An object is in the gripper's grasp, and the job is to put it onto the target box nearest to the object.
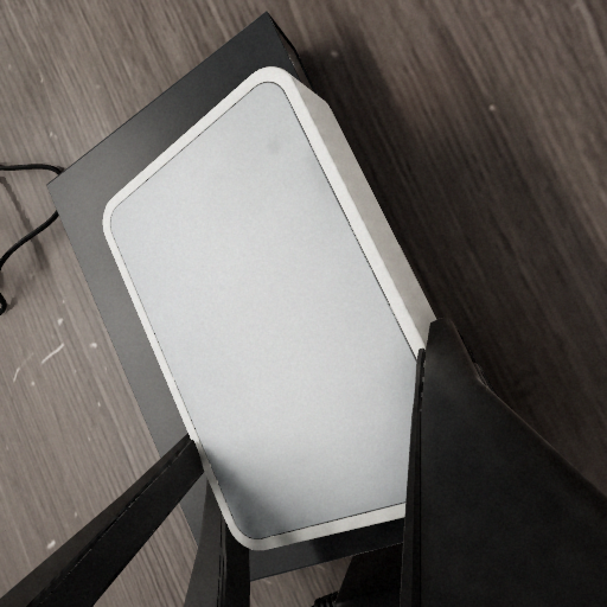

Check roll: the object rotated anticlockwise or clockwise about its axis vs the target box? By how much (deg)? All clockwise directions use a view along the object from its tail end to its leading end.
anticlockwise, 1°
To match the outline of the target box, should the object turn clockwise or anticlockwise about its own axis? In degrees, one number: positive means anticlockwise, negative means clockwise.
-1
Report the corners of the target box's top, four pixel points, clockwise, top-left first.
[43, 182], [266, 7], [512, 517], [215, 593]
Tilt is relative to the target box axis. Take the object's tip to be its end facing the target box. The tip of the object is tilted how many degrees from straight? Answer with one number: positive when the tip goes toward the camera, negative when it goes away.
+7°
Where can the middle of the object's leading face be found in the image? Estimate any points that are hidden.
[298, 314]
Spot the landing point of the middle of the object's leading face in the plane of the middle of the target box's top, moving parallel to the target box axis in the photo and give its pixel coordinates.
[306, 312]
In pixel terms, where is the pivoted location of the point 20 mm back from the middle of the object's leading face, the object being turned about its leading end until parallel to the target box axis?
[269, 322]
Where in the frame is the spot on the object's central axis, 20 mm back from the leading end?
[261, 325]
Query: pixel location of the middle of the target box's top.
[238, 322]
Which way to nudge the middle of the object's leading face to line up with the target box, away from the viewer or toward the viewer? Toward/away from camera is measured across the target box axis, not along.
away
